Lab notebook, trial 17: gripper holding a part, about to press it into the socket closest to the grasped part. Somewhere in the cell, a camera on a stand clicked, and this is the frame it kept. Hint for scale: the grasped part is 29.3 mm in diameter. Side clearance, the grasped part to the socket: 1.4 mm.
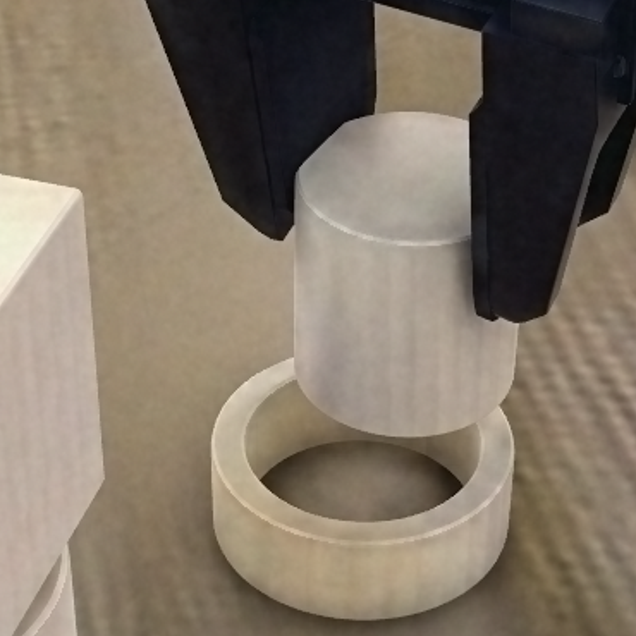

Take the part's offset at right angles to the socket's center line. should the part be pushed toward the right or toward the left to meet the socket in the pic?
toward the left

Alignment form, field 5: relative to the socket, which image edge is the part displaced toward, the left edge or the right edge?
Right edge

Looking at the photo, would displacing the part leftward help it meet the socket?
Yes

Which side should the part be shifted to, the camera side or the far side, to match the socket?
The far side, 1.1 mm.

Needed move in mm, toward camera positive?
-1.1 mm

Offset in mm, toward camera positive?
1.1 mm
